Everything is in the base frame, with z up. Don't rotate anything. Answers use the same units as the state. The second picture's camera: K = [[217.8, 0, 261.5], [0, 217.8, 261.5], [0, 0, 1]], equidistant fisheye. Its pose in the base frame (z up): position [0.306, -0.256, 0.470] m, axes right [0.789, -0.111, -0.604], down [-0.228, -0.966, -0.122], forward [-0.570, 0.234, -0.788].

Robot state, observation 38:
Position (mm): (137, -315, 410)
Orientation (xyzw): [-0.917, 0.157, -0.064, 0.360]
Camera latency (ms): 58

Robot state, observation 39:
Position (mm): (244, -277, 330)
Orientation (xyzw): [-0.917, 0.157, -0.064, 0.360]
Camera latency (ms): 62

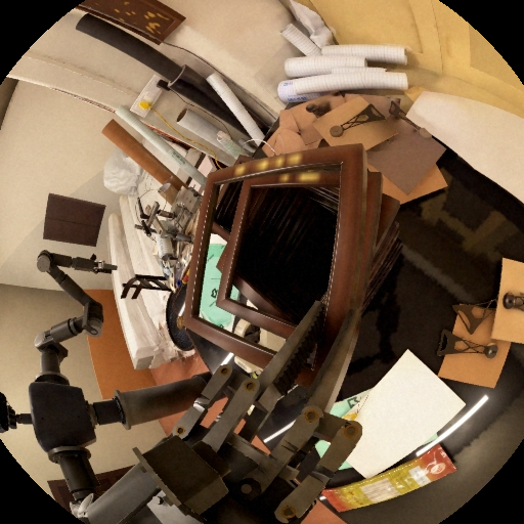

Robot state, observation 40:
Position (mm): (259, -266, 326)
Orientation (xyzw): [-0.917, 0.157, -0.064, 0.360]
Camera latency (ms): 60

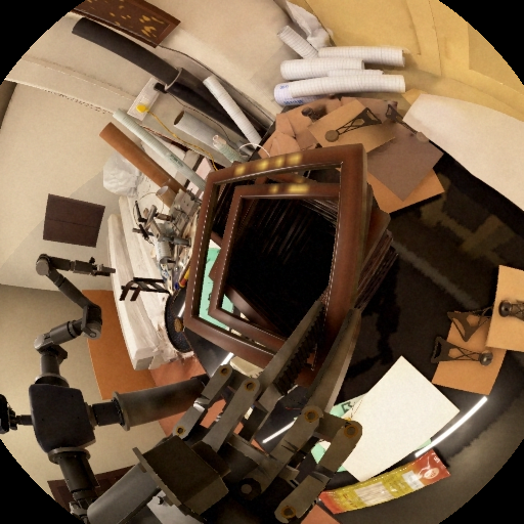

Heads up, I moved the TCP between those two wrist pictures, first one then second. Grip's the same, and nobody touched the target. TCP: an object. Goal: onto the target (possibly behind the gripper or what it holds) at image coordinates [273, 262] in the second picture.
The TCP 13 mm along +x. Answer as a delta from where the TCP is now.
(13, 0, 0)

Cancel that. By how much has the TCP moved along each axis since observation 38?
(122, 49, -84)
